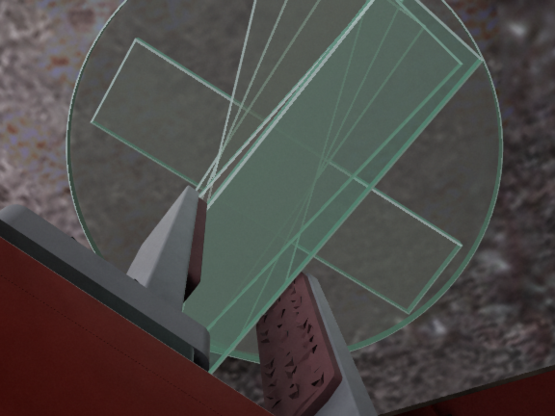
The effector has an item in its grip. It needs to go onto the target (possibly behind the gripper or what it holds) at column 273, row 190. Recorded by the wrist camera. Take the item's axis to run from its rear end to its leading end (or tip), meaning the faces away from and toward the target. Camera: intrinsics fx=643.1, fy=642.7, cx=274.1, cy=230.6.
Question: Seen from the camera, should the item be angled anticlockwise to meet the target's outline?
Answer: No
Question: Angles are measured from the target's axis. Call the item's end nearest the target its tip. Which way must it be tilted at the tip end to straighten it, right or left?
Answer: right
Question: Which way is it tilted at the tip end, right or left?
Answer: left
